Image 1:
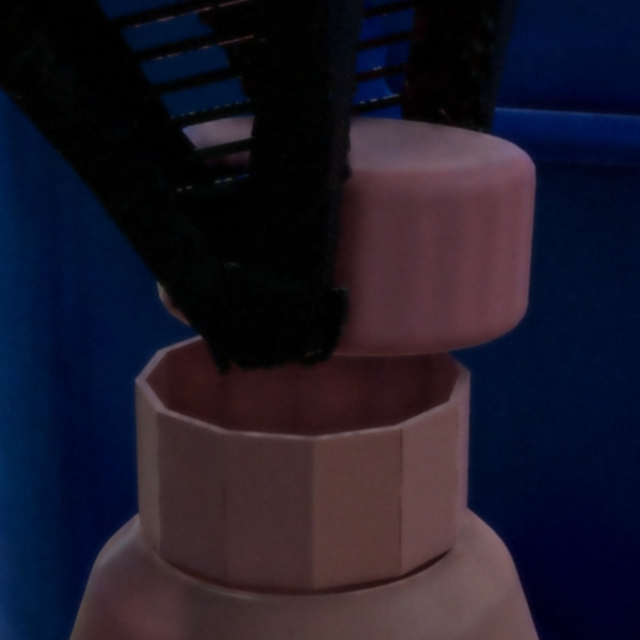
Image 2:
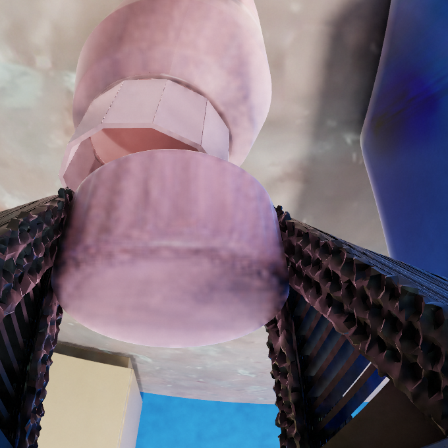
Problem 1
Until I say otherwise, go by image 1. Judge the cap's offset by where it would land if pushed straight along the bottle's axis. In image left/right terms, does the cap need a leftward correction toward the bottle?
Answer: Yes
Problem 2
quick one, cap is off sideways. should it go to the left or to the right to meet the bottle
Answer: to the left
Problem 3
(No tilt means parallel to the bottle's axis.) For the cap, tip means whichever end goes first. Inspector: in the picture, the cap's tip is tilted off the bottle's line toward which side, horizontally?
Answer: Left
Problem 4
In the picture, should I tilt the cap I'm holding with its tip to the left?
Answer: No
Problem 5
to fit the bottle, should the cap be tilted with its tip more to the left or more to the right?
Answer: right
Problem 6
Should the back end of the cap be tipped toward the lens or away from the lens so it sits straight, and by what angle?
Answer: Toward the lens, 6°
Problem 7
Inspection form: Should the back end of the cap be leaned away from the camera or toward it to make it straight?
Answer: The back end should be leaned 6° toward the camera.
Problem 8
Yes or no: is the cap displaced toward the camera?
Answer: No
